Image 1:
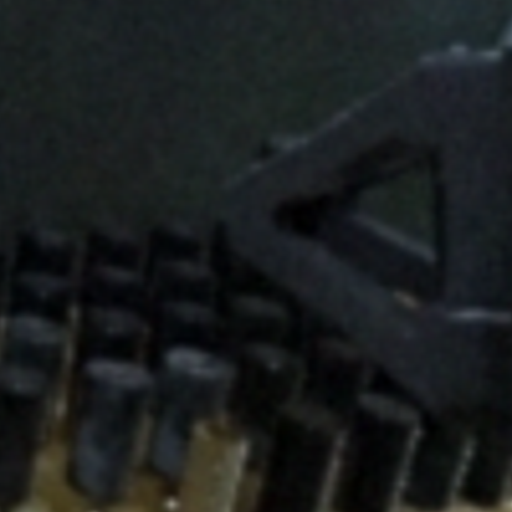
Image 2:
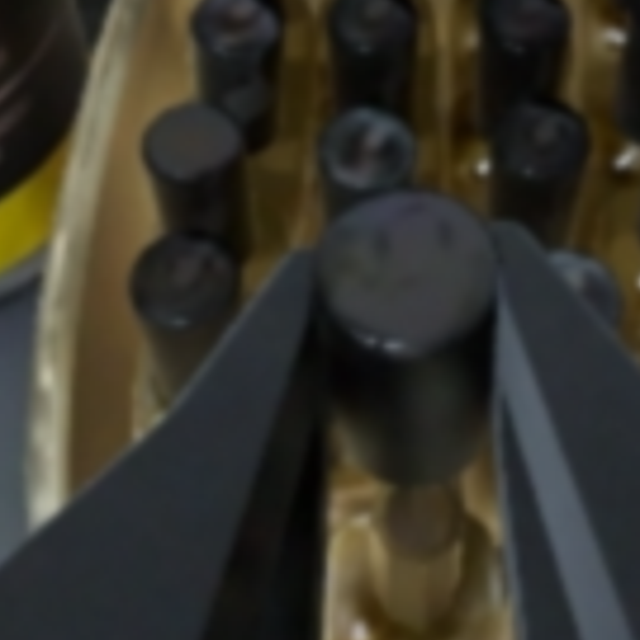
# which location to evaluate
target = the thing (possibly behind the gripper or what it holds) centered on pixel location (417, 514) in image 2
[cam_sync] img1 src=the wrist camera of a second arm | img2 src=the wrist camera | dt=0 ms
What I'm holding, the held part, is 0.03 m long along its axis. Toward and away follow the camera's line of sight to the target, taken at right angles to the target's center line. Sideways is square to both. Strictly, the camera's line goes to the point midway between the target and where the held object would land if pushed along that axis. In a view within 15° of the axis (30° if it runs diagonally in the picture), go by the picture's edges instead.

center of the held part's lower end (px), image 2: (414, 411)
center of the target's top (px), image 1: (221, 433)
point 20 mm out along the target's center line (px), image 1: (240, 350)
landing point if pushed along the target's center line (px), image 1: (233, 442)
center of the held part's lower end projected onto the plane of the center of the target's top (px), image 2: (412, 550)
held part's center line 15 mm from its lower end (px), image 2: (410, 343)
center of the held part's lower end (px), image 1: (272, 276)
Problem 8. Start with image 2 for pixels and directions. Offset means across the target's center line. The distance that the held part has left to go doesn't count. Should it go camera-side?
No.
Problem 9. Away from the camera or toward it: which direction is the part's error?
Toward the camera.
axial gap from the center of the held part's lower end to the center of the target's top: 39.3 mm
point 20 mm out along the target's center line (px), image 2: (418, 448)
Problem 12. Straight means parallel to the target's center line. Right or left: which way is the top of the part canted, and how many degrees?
Left, 2 degrees
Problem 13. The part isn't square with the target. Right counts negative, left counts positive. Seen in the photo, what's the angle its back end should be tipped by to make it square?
-2°
